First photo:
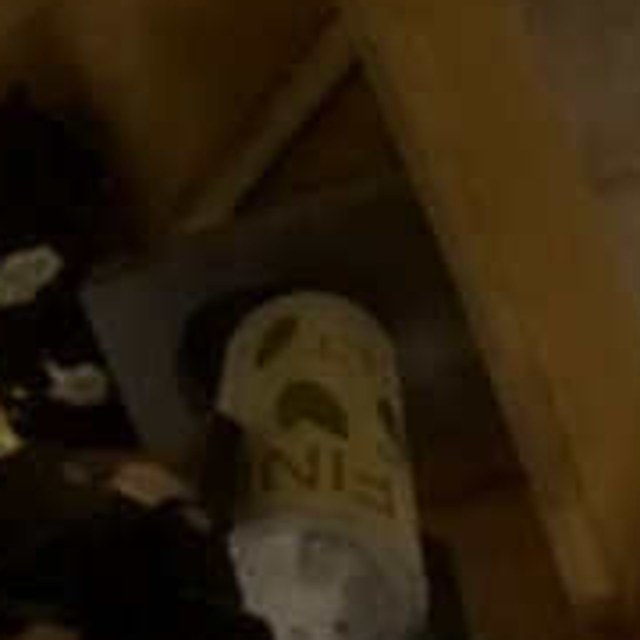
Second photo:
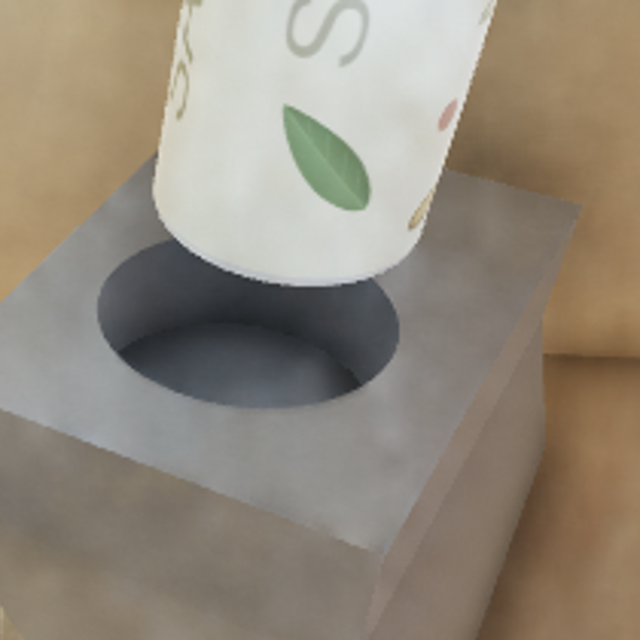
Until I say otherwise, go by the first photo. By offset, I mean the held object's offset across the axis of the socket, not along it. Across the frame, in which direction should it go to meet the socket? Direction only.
left

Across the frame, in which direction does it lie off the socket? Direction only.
right

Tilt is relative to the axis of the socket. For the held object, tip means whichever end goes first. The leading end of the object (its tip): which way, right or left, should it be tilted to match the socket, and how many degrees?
Right, 2°

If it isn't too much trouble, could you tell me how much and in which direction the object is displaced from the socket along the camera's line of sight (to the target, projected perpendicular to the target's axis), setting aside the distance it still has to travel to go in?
7 mm toward the camera

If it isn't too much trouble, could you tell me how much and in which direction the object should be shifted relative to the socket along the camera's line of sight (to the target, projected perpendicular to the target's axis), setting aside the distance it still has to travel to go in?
7 mm away from the camera

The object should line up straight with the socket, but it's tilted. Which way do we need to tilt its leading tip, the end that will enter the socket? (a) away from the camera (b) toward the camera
a
